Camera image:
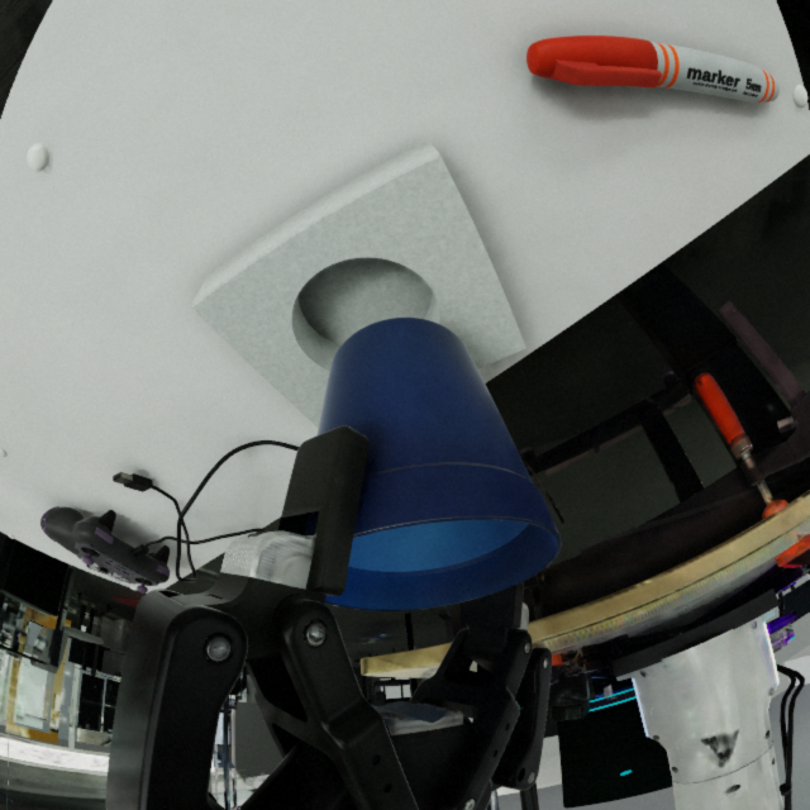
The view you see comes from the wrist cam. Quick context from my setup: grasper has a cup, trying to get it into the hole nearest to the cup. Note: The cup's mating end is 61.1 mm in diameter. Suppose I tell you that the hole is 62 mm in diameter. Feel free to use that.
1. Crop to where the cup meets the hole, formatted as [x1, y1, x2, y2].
[140, 120, 590, 570]
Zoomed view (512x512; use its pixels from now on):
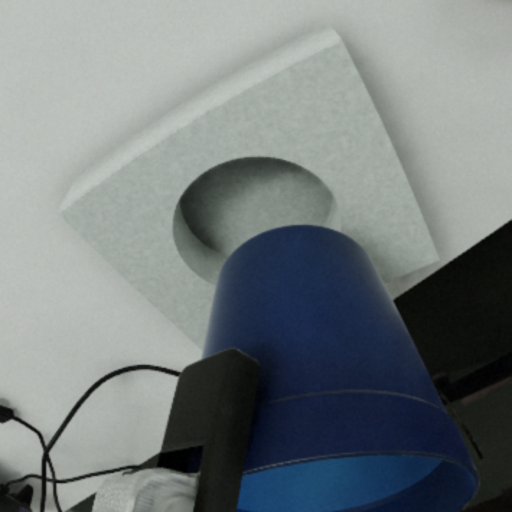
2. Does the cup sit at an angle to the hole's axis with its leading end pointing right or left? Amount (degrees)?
0°
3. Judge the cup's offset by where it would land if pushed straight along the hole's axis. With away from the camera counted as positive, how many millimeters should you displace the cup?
-12.7 mm
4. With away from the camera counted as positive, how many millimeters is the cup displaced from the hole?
12.7 mm
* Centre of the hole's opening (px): [256, 232]
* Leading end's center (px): [296, 287]
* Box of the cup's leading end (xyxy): [217, 222, 374, 339]
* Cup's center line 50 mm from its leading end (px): [312, 406]
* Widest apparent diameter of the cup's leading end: 157 px
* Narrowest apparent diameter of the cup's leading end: 116 px
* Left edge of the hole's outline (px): [174, 240]
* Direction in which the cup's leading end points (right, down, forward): [-0.10, -0.73, 0.68]
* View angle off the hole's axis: 36°
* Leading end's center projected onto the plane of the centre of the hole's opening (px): [292, 256]
